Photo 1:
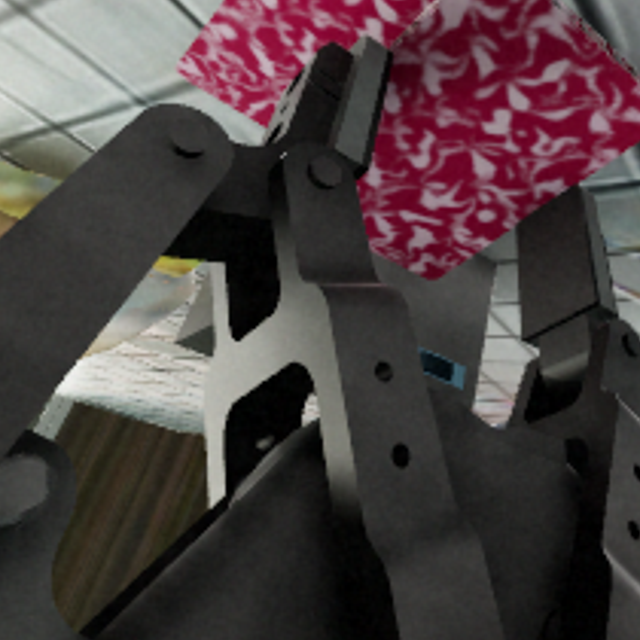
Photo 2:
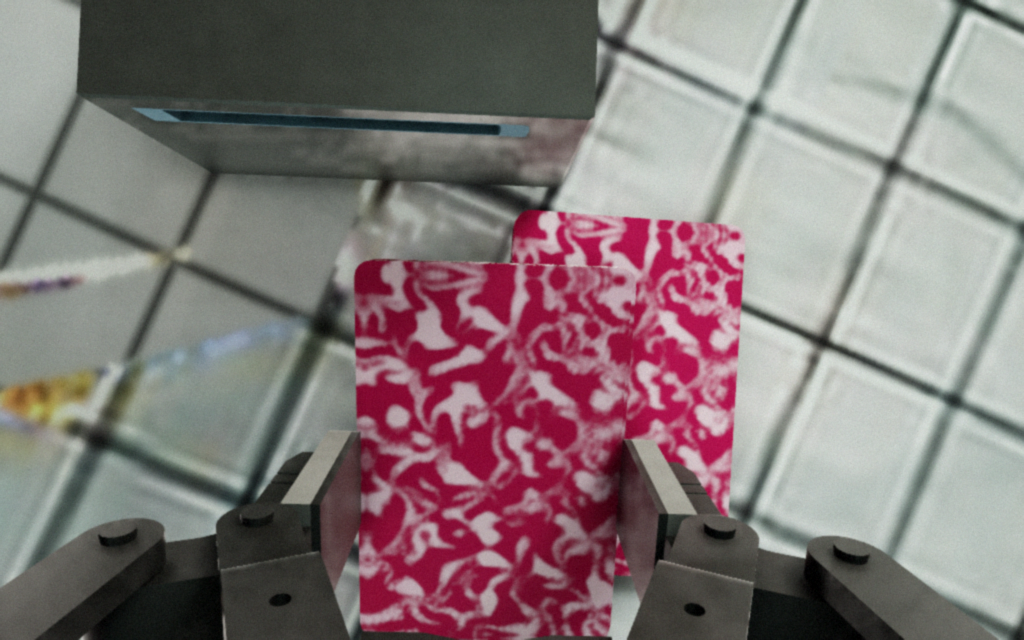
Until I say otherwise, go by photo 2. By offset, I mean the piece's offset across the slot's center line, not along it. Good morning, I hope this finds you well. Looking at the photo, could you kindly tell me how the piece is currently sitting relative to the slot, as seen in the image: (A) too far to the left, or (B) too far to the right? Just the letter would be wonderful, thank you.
B
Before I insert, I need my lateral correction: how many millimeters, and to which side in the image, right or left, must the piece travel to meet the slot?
32 mm, left
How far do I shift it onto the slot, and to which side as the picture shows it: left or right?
32 mm to the left
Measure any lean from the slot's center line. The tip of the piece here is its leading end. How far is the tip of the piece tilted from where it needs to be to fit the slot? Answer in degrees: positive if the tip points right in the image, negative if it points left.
-1.7°
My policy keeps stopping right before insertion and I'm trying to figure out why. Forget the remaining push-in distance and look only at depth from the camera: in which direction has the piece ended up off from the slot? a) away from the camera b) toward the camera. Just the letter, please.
a
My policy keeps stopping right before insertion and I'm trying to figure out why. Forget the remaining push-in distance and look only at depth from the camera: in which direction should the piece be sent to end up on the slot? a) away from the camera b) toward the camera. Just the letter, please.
b
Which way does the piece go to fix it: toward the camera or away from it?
Toward the camera, 14 mm.
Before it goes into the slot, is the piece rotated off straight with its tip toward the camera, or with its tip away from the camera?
It's rotated with its tip toward the camera.
